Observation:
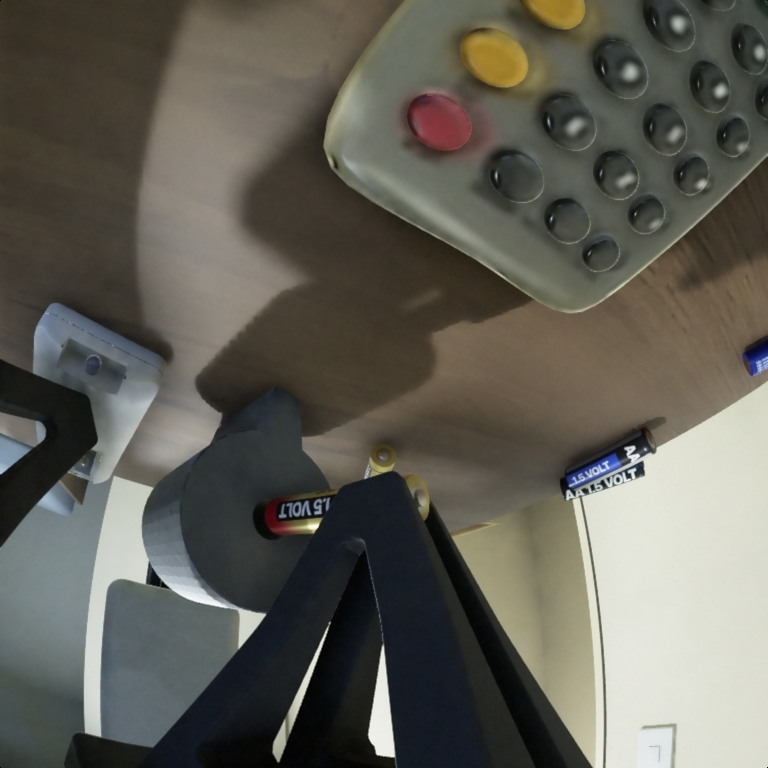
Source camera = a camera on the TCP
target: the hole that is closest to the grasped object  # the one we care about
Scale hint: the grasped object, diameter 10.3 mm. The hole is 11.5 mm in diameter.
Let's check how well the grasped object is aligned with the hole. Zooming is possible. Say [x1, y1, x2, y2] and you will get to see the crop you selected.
[220, 460, 350, 590]
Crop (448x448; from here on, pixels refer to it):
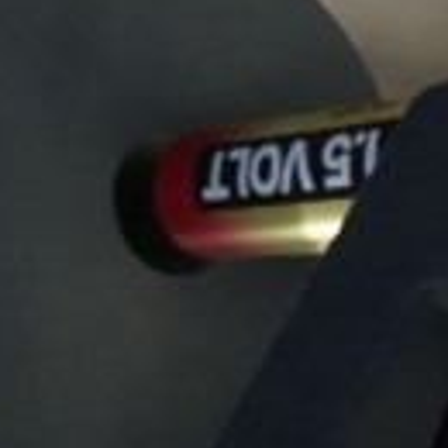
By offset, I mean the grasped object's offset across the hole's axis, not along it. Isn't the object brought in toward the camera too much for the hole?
No
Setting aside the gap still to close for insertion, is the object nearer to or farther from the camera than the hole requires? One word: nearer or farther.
farther
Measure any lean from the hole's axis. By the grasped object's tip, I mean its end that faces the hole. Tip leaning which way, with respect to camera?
Toward the camera.
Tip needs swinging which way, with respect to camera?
Away from the camera.
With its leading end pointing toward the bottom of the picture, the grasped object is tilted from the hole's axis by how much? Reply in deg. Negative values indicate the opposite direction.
-6
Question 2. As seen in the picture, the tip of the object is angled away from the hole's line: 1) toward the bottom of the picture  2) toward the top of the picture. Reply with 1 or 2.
2
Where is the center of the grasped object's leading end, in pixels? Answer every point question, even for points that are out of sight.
(200, 194)
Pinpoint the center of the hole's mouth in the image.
(175, 205)
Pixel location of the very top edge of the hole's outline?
(157, 135)
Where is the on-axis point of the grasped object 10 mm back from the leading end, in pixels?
(288, 185)
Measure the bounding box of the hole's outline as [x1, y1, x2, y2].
[112, 134, 235, 276]
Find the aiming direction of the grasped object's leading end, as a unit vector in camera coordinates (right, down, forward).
[-0.83, 0.29, 0.48]
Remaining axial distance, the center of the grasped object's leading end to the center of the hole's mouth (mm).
1.0 mm
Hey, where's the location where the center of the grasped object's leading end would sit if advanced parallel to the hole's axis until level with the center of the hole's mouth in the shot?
(194, 195)
